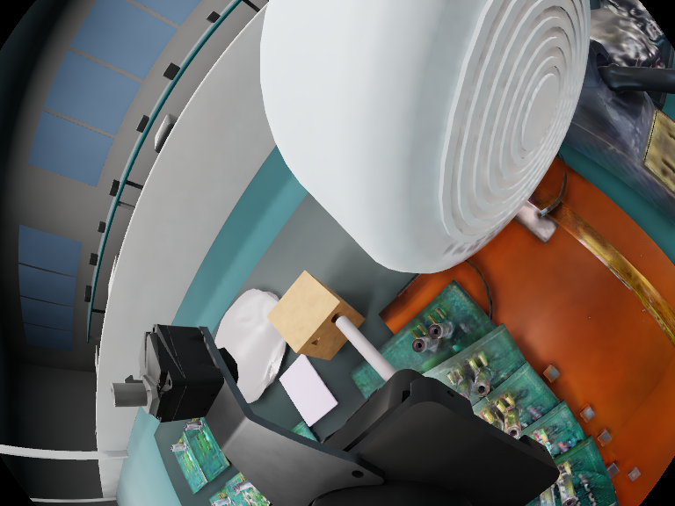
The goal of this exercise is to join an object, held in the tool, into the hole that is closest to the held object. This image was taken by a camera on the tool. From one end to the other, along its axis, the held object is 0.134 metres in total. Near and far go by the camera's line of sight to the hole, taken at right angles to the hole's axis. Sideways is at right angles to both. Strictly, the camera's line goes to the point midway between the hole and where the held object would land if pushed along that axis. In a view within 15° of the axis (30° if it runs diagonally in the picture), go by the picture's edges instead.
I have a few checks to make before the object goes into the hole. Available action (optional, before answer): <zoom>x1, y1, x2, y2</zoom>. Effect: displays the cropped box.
<zoom>290, 290, 390, 390</zoom>
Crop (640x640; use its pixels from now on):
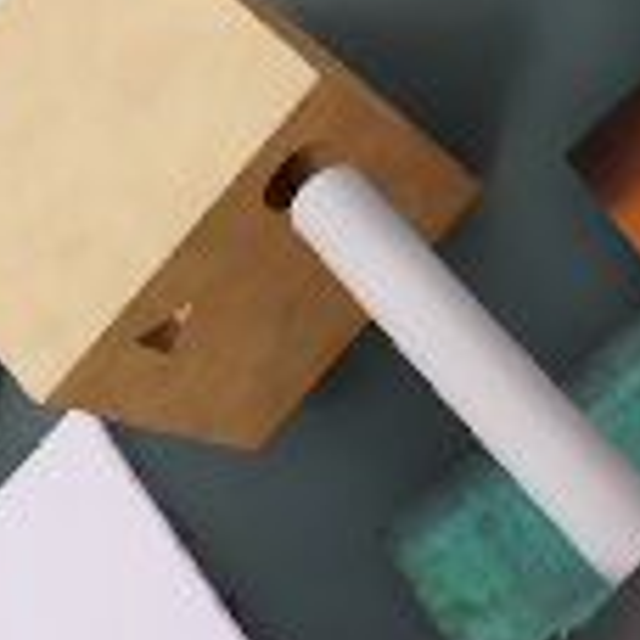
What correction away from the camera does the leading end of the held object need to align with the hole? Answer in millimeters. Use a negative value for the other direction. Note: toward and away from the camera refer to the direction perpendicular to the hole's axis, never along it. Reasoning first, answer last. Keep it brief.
Leading end at (322,193), hole at (299,176)
Gap along the axis ≈ 8.3 mm
Pushed straight in, it lands at (277,151)
Its miss has a component of 32.7 px towards the camera
Scale that way ≈ 3.92 px/mm
Offset = 32.7 / 3.92 = 8.3 mm
Answer: 8.3
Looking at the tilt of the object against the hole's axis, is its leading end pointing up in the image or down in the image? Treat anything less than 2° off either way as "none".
Up
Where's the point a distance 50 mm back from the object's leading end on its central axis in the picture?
(595,496)
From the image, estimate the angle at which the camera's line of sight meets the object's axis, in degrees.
60°
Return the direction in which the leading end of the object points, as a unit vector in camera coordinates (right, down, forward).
[-0.56, -0.51, 0.64]
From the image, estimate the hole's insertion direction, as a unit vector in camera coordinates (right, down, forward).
[-0.64, -0.47, 0.60]
